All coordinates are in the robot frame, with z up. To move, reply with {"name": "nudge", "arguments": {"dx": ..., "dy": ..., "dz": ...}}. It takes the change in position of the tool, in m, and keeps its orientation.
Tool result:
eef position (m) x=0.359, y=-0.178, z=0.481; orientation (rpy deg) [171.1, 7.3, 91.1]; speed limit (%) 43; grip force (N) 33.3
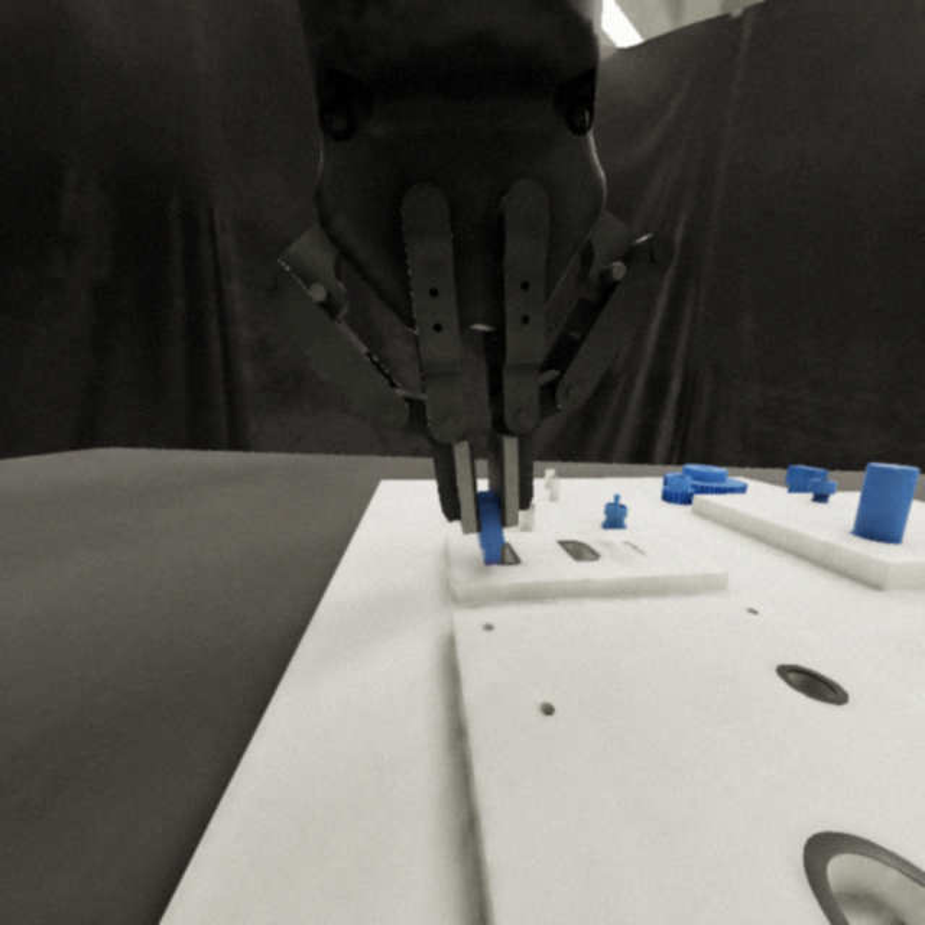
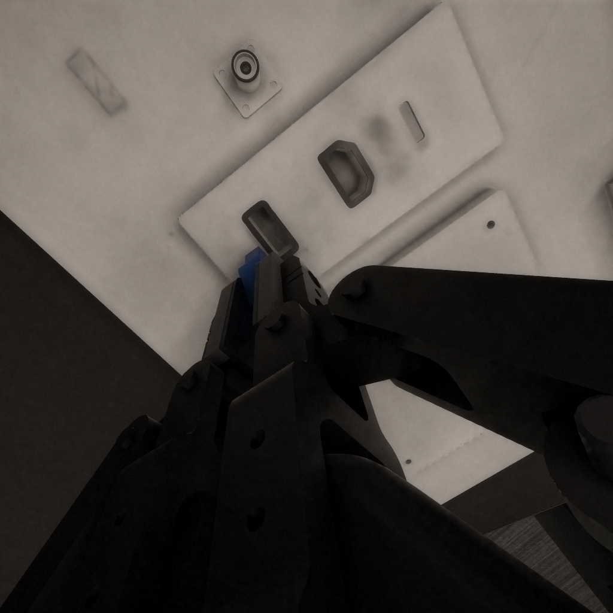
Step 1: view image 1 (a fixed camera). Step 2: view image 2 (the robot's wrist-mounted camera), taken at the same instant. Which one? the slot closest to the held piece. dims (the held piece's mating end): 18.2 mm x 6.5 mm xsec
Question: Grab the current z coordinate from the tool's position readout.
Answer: 0.481
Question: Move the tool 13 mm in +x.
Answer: {"name": "nudge", "arguments": {"dx": 0.013, "dy": 0.000, "dz": 0.000}}
